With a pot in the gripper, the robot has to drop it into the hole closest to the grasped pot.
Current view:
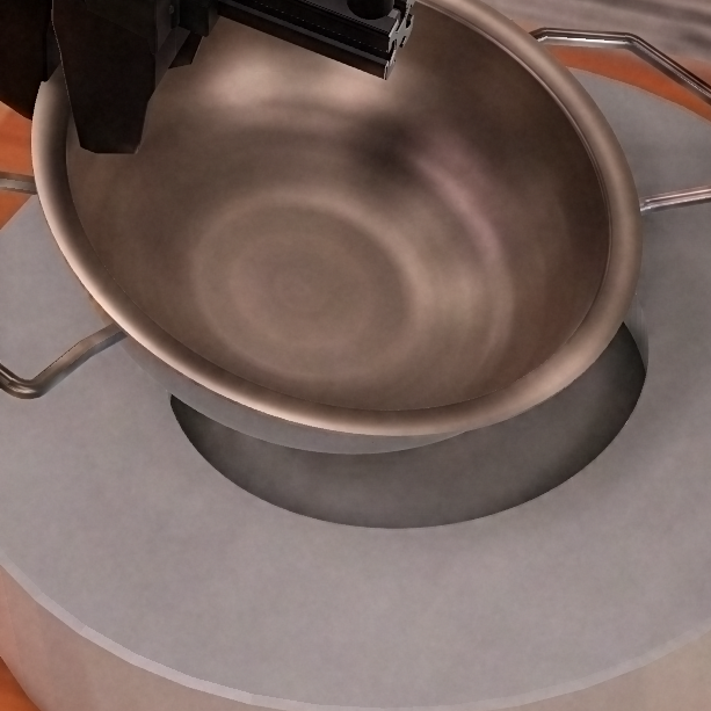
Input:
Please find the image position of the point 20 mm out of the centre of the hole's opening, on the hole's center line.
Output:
(399, 254)
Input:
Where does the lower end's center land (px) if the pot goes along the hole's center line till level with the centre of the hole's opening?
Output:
(304, 324)
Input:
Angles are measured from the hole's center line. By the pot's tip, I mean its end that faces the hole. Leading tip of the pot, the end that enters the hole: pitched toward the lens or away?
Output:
Away
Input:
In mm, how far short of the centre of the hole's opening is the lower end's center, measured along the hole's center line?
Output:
6.9 mm
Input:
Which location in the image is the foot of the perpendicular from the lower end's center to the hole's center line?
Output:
(403, 315)
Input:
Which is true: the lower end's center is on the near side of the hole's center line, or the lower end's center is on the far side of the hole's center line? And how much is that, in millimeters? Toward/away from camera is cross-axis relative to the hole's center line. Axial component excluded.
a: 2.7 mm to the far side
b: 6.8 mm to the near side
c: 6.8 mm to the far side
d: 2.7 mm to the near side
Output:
c
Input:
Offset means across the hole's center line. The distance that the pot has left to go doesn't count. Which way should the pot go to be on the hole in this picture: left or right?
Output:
right
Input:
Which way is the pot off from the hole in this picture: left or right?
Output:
left
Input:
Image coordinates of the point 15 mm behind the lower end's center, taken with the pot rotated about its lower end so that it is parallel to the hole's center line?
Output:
(294, 223)
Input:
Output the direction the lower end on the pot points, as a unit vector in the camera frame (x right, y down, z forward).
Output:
[-0.26, 0.57, 0.78]
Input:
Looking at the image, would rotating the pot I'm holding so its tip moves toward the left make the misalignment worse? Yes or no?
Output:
Yes
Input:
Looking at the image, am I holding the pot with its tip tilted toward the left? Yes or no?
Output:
Yes
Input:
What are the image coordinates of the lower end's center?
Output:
(301, 293)
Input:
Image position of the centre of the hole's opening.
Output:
(405, 346)
